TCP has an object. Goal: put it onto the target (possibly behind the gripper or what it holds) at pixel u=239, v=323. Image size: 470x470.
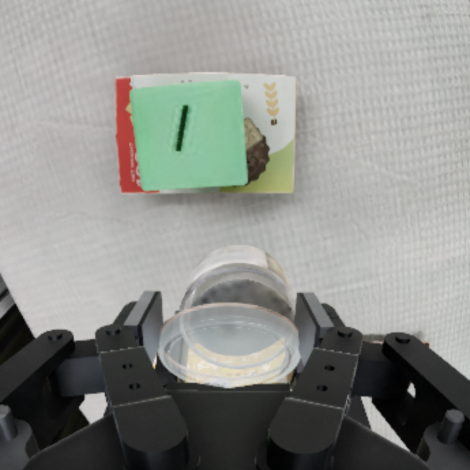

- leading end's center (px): [229, 345]
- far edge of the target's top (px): [238, 370]
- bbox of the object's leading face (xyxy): [158, 302, 301, 377]
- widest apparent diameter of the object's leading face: 143 px
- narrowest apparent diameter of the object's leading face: 75 px
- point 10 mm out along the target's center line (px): [239, 335]
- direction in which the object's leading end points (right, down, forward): [0.02, -0.70, 0.71]
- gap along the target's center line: 0.0183 m
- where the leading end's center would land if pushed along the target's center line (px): [230, 323]
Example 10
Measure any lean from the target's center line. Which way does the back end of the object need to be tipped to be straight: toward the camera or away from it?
The back end needs to be tipped toward the camera.
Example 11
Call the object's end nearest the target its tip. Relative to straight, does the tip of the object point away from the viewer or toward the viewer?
toward
